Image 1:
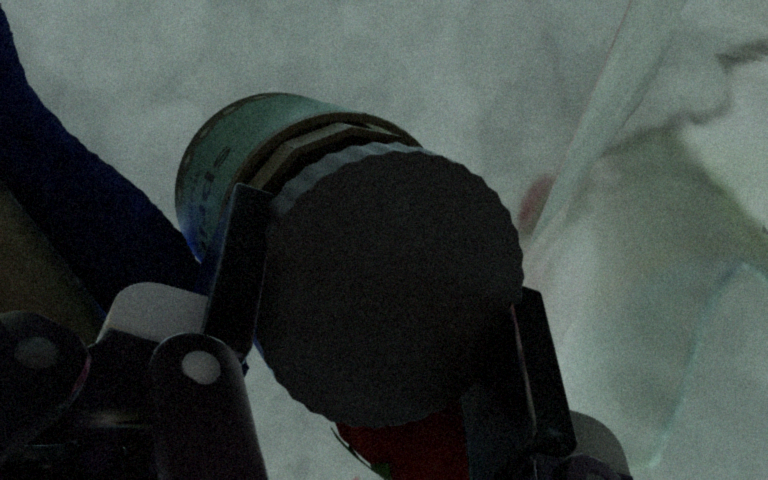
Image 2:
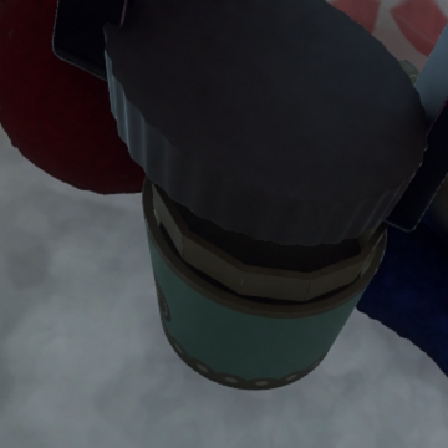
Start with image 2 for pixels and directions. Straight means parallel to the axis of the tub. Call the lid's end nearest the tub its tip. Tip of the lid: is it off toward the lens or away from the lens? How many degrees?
Toward the lens, 1.8°

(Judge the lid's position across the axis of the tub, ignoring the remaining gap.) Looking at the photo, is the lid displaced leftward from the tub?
Yes

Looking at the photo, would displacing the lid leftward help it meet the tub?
No

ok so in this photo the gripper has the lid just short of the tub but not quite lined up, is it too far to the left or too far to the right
too far to the left

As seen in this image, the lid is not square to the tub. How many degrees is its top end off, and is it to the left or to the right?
3.3 degrees, to the right

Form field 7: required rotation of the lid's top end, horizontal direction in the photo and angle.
Left, 3.3°

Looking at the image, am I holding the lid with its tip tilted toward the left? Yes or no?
Yes

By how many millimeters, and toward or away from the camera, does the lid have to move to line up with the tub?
4.2 mm toward the camera.
